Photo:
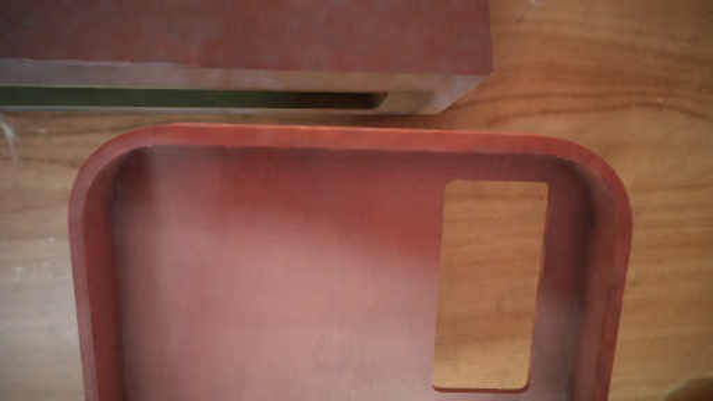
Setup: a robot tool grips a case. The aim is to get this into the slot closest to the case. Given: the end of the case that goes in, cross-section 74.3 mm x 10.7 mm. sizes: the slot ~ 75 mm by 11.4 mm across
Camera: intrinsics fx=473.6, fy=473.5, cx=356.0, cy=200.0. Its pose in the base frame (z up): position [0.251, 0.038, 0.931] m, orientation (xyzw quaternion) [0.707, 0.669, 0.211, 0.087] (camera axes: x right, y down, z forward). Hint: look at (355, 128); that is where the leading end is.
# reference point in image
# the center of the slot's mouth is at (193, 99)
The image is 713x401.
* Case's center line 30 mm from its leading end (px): (349, 332)
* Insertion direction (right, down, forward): [-0.05, -1.00, 0.09]
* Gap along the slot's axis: 13.4 mm
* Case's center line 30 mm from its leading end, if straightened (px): (365, 355)
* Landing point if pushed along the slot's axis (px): (350, 32)
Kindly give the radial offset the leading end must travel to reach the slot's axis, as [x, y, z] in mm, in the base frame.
[13.5, -26.2, -26.9]
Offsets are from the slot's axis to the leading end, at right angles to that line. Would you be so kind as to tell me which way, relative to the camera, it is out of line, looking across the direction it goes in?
Toward the camera
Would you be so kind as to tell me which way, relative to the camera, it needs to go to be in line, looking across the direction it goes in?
Away from the camera
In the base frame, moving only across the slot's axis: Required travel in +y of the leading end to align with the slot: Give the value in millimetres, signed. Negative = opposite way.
-26.2
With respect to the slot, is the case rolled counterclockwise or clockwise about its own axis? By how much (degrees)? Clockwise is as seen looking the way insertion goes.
Counterclockwise, 10.9°
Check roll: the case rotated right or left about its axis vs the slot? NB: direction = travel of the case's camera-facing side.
Left
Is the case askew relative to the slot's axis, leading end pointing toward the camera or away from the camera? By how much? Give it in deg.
Toward, 17.4°
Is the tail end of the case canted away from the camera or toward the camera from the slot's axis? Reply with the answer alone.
Away
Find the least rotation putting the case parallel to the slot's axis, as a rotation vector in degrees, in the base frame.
[-2, -17, 1]
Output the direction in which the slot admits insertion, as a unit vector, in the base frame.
[-0.87, 0.06, -0.49]
